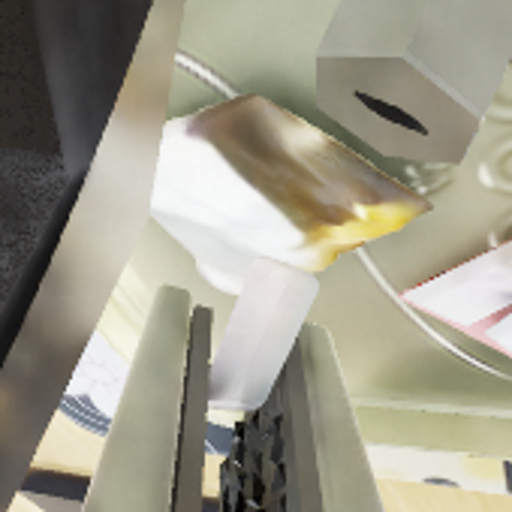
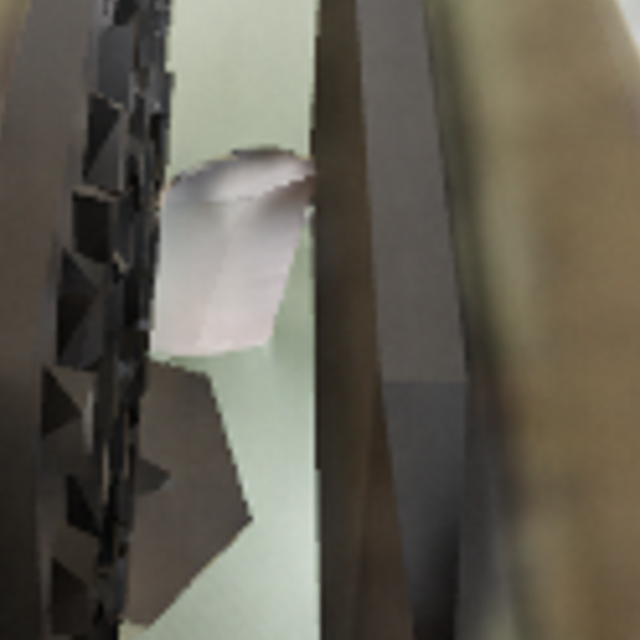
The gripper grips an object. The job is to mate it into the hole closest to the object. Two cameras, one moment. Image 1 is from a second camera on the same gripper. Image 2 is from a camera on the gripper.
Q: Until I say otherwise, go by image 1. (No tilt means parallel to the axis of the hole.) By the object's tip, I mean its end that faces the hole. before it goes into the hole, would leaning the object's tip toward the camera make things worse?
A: yes

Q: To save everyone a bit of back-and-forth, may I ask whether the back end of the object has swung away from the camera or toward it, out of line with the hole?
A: Away

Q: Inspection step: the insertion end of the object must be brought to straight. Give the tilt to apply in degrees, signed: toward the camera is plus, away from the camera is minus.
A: -14°

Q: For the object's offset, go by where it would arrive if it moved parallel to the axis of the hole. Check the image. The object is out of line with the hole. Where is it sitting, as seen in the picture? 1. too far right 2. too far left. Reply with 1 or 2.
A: 2

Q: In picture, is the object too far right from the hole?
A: No

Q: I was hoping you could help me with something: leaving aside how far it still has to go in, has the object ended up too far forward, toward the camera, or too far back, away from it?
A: back

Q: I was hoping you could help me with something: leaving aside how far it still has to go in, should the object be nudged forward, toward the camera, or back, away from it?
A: forward
